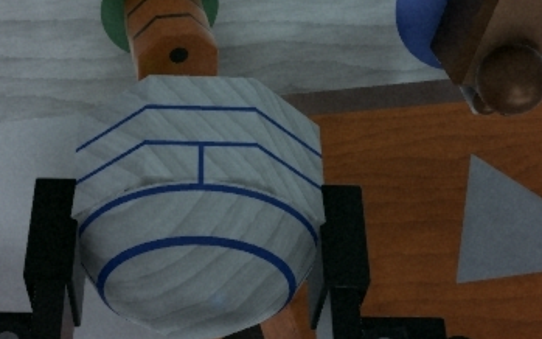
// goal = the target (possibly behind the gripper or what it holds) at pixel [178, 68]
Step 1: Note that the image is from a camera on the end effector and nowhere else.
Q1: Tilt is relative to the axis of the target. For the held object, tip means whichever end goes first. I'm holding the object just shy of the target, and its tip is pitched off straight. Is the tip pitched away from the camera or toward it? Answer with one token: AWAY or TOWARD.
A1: TOWARD
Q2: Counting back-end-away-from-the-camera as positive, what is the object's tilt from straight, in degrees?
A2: 10 degrees
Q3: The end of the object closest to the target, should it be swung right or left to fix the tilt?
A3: It should be swung left.
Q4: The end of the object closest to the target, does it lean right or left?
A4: It leans right.
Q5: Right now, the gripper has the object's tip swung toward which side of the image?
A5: Right
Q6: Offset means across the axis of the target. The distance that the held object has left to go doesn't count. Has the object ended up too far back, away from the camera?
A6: No
